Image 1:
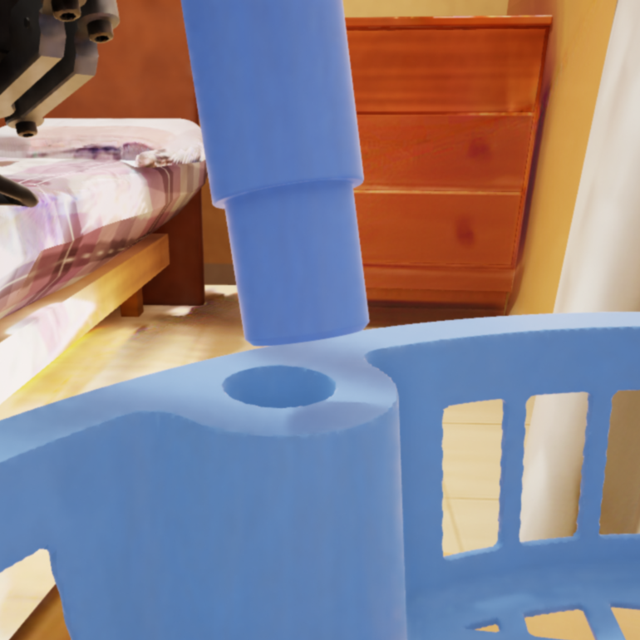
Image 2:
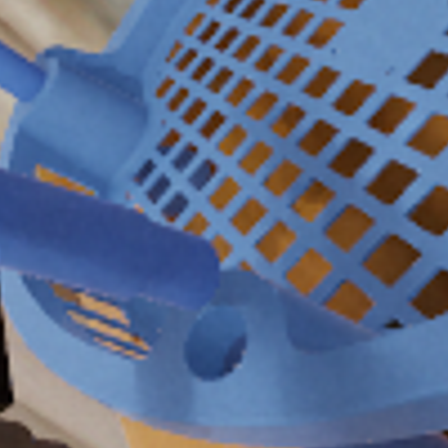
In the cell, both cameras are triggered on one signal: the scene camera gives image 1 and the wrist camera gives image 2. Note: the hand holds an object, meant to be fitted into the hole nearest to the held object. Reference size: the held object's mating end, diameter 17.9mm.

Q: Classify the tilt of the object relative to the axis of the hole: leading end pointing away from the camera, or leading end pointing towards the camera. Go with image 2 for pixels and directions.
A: Away
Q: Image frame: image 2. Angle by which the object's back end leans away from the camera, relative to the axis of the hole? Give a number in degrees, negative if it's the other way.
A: -7.2
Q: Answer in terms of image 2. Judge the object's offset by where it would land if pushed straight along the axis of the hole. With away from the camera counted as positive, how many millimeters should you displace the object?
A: -2 mm
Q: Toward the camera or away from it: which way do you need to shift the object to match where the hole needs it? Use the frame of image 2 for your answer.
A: Toward
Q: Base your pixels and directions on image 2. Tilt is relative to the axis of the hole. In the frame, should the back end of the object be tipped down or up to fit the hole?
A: up
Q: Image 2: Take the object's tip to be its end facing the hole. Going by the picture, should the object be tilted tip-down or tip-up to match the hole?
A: tip-down
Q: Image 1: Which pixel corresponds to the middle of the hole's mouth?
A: [279, 384]
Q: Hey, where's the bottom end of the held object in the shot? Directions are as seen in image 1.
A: [307, 337]
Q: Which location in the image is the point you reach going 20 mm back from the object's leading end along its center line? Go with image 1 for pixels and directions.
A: [288, 194]
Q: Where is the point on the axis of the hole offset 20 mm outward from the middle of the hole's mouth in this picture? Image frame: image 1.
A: [280, 264]
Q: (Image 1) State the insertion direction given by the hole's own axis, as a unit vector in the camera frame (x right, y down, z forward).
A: [0.00, 0.92, 0.39]
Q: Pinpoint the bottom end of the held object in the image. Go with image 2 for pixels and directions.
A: [195, 272]
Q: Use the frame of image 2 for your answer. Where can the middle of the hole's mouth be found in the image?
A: [214, 342]
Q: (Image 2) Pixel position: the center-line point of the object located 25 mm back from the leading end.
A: [109, 248]
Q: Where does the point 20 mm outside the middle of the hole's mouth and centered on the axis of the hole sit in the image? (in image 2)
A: [149, 300]
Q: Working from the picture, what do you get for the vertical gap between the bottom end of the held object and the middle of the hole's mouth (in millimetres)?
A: 12
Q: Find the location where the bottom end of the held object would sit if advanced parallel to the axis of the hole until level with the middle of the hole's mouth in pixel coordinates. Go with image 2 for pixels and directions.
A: [232, 296]
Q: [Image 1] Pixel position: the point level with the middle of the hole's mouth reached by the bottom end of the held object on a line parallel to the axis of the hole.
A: [305, 412]
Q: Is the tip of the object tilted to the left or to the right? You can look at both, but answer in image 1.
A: The tip is tilted to the right.
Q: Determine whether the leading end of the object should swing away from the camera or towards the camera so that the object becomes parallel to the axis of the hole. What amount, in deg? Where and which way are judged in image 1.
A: 13.3° away
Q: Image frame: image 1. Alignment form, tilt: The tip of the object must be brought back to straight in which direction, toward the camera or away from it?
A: The tip must be brought back 13.3° away from the camera.
